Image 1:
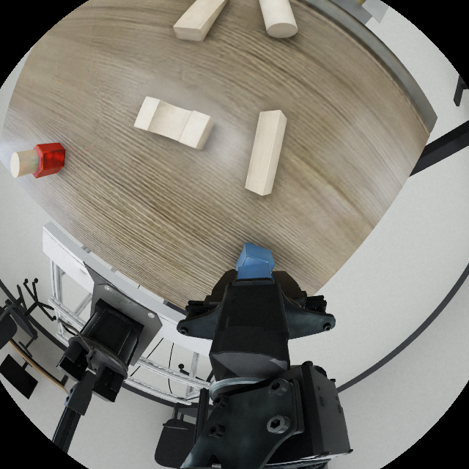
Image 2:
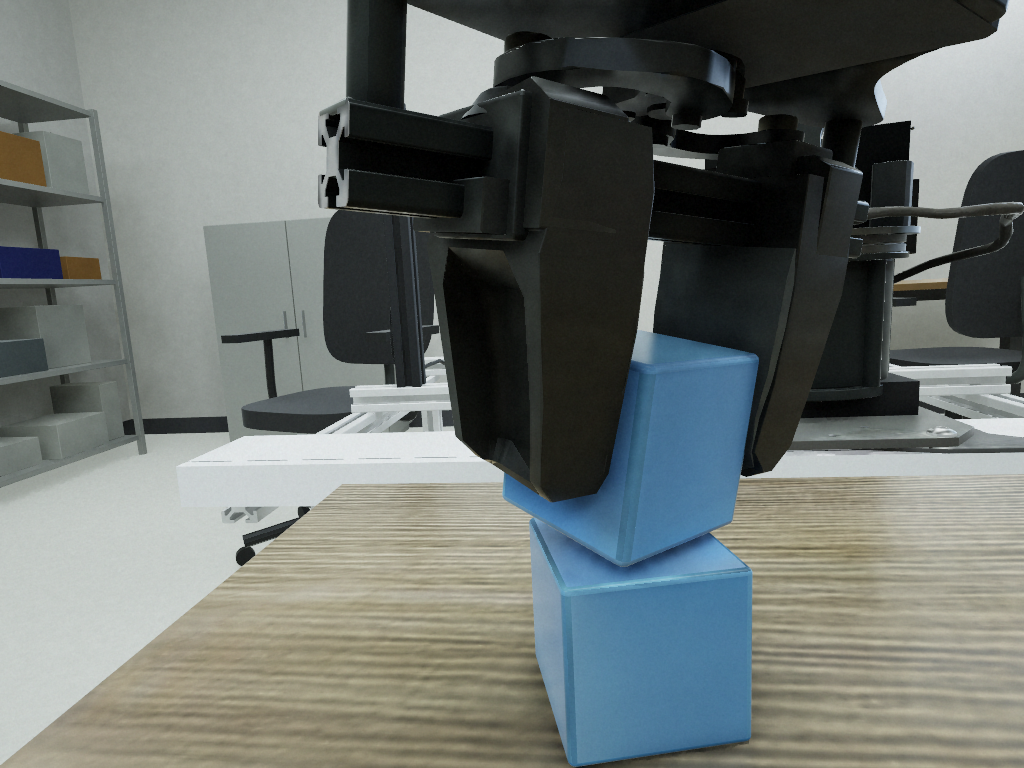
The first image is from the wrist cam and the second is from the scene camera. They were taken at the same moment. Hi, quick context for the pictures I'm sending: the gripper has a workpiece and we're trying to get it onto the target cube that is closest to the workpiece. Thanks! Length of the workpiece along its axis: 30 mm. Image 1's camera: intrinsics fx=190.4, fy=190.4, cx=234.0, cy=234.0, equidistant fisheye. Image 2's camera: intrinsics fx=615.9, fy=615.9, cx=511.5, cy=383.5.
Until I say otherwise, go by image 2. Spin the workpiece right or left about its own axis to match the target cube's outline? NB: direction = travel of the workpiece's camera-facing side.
left

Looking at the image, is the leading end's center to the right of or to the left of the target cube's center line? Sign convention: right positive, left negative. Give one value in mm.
-2.1

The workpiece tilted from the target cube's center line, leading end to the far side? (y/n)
yes

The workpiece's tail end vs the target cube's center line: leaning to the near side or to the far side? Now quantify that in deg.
near side, 3°

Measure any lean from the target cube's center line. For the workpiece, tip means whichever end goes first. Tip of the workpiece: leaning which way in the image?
Left

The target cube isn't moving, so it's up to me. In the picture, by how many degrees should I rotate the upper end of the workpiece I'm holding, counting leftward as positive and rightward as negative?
8°

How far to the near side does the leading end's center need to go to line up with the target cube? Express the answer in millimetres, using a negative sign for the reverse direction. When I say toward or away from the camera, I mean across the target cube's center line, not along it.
+2.0

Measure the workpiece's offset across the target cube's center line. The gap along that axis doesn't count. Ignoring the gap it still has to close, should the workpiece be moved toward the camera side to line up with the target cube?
Yes

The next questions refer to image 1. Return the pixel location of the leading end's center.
(255, 277)

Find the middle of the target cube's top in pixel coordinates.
(255, 272)

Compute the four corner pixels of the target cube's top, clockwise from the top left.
(246, 254), (276, 264), (262, 288), (235, 279)

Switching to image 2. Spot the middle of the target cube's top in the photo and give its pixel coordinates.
(628, 539)

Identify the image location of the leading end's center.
(615, 511)

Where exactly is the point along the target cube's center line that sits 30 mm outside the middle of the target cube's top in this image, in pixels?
(624, 365)

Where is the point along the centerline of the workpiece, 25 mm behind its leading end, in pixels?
(633, 371)

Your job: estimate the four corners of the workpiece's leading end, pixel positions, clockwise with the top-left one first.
(498, 499), (609, 470), (735, 524), (623, 572)

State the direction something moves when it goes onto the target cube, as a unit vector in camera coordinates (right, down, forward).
[0.05, 0.99, 0.15]

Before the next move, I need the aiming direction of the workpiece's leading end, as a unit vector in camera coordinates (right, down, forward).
[-0.08, 0.97, 0.23]

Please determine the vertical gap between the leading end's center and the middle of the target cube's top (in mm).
4.1 mm

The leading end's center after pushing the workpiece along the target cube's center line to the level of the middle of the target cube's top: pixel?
(616, 534)

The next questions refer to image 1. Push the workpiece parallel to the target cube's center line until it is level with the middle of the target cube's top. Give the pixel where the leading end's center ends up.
(255, 274)

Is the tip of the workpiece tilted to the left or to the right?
The tip is tilted to the right.

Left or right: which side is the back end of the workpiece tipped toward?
Left
